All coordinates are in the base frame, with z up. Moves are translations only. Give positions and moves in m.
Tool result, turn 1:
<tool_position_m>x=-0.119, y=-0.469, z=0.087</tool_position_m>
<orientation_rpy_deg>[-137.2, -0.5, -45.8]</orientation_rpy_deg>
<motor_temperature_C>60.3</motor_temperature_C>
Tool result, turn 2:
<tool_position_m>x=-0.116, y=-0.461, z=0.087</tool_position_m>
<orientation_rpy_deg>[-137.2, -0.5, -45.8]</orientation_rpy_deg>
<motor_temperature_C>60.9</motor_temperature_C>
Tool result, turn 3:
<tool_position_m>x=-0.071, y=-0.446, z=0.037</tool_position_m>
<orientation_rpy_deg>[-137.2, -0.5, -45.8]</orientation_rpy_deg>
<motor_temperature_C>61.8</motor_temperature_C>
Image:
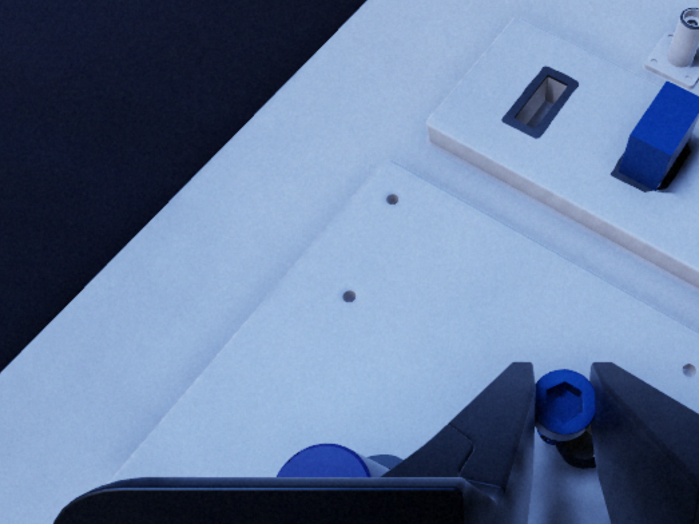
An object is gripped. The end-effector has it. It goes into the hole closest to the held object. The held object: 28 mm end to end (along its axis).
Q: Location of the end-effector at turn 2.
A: x=-0.116, y=-0.461, z=0.087
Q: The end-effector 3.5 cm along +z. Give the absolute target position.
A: x=-0.071, y=-0.446, z=0.072
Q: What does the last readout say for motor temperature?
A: 61.8 C
